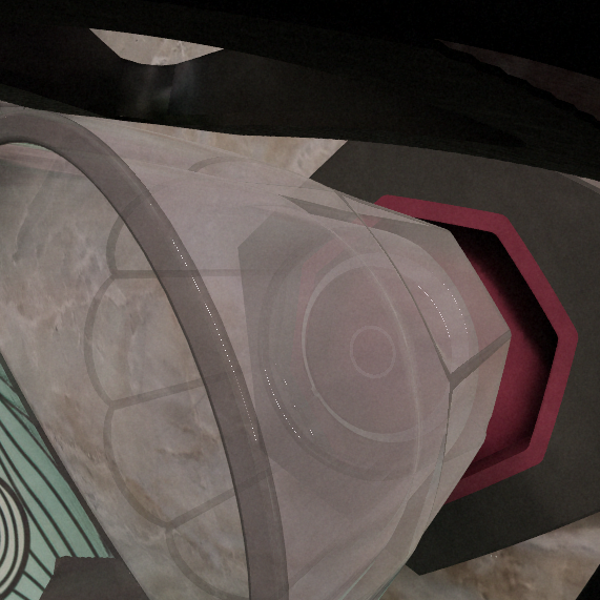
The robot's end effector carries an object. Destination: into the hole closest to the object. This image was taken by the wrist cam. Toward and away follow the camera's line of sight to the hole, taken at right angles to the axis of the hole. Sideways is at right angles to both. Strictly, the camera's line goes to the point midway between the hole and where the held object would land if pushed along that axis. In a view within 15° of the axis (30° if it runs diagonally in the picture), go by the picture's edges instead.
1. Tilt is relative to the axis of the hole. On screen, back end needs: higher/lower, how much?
Lower, 2°
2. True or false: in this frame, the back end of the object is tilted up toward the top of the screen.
True
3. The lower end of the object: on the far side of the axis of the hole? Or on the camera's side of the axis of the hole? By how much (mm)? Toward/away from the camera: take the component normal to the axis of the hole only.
far side, 5.7 mm
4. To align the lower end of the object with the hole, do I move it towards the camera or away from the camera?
towards
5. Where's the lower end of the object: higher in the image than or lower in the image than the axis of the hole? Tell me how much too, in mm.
higher, 5.2 mm
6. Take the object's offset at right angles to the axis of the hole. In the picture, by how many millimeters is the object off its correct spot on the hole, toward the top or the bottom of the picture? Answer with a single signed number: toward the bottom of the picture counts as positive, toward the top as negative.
-5.2 mm
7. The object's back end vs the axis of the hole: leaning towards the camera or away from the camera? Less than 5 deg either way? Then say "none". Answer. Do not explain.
none
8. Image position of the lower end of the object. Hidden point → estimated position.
[379, 349]
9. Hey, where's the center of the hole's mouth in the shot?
[418, 355]
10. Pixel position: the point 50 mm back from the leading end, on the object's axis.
[237, 396]
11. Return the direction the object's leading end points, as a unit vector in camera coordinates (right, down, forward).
[0.71, -0.17, 0.68]
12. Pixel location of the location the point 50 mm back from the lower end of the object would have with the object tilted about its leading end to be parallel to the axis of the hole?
[246, 404]
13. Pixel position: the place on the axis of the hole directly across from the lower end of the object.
[408, 360]
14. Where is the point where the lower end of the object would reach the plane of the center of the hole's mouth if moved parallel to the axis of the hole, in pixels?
[391, 344]
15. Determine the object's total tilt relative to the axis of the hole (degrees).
2 deg
